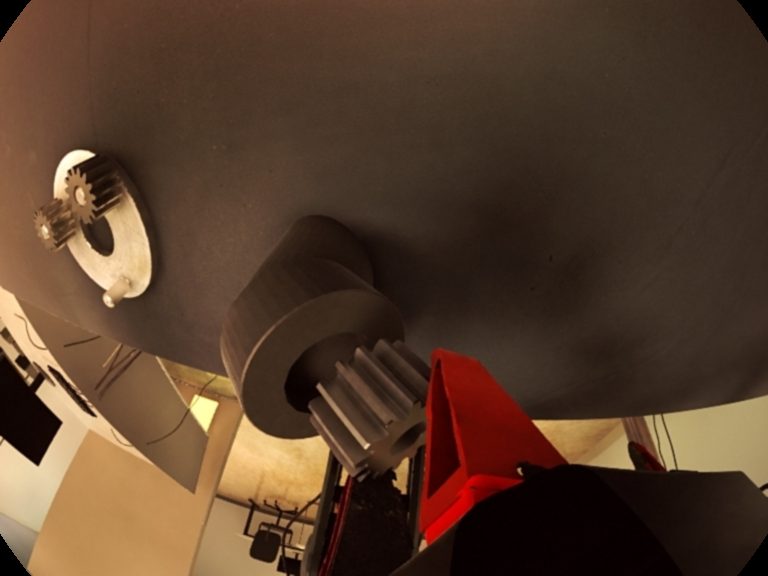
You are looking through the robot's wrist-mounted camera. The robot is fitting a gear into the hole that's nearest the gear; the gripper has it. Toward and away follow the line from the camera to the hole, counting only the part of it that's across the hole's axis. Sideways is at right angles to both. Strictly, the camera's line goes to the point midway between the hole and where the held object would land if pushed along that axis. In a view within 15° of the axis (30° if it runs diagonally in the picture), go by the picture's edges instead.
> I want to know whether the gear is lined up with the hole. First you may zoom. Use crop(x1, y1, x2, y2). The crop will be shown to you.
crop(170, 220, 480, 530)
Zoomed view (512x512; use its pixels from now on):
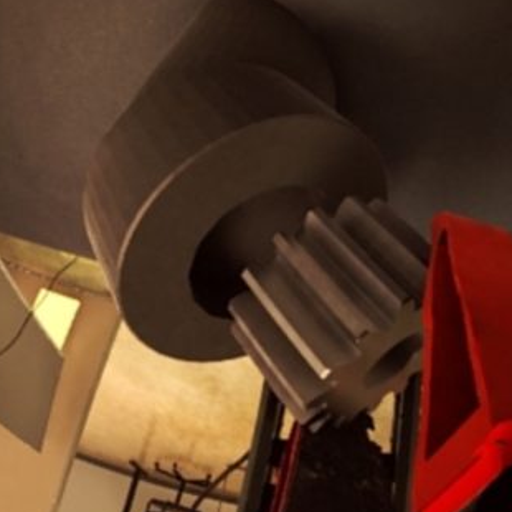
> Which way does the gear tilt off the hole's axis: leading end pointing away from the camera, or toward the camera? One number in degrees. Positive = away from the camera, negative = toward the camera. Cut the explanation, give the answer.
-4
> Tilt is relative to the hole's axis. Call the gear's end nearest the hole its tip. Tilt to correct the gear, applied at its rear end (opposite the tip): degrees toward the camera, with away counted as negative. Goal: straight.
4°
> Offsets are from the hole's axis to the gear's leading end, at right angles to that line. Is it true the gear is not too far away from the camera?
Yes
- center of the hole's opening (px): (268, 257)
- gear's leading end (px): (316, 276)
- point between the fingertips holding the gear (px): (376, 302)
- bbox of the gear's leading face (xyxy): [227, 195, 392, 344]
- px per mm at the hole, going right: 3.9
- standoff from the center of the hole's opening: 21.2 mm
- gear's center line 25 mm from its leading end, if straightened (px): (393, 357)
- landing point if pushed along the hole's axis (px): (266, 219)
